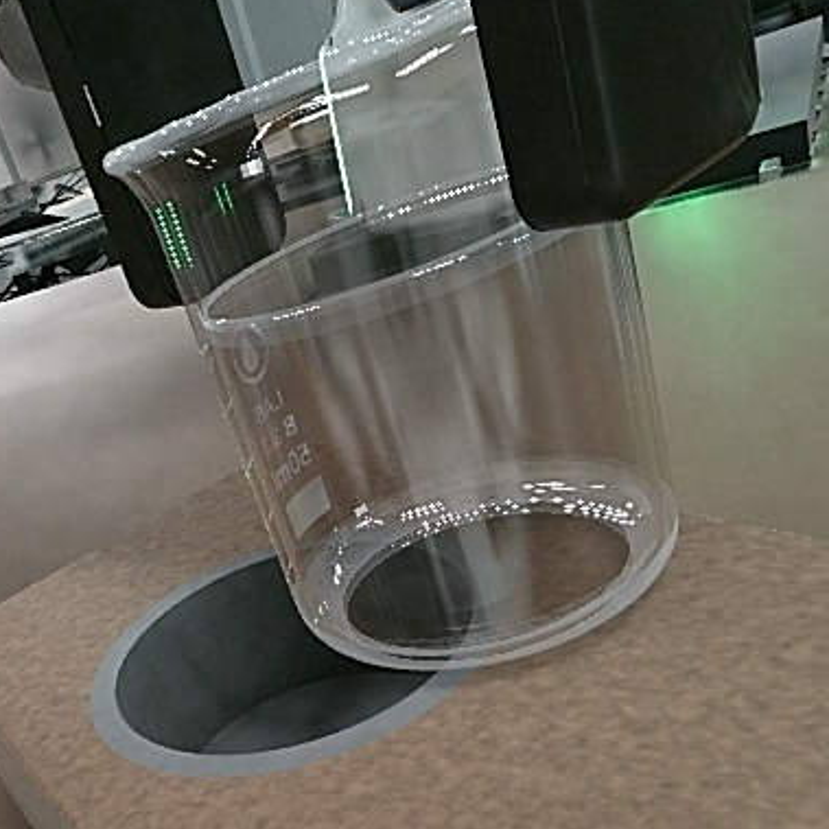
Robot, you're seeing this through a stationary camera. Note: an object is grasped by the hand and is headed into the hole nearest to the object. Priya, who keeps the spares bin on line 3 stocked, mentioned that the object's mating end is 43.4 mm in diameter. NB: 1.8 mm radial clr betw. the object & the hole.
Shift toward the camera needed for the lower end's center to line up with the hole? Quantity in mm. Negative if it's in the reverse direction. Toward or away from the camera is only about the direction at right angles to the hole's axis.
-2
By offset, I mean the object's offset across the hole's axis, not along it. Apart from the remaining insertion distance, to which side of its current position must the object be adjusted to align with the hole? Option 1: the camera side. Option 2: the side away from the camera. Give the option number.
2
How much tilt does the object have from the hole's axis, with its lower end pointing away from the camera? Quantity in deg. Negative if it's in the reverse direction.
-1.0
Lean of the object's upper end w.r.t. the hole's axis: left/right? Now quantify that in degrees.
1.5° left
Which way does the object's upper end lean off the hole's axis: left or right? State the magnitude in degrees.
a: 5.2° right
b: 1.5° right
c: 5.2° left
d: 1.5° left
d
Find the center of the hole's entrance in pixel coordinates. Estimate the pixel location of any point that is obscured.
(283, 635)
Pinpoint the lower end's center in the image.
(481, 580)
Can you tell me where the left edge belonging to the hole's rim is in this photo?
(115, 682)
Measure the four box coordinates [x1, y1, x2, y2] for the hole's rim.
[115, 542, 473, 754]
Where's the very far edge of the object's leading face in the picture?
(447, 517)
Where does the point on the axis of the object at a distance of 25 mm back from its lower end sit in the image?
(427, 391)
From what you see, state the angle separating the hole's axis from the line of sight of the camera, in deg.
60.0
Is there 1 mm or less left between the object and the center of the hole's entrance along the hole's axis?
yes
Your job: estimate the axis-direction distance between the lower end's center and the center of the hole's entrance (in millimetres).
1
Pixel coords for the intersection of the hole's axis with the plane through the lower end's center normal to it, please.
(282, 630)
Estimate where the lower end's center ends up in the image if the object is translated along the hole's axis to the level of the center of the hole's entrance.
(482, 586)
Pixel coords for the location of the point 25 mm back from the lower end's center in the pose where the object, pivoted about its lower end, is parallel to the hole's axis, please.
(434, 390)
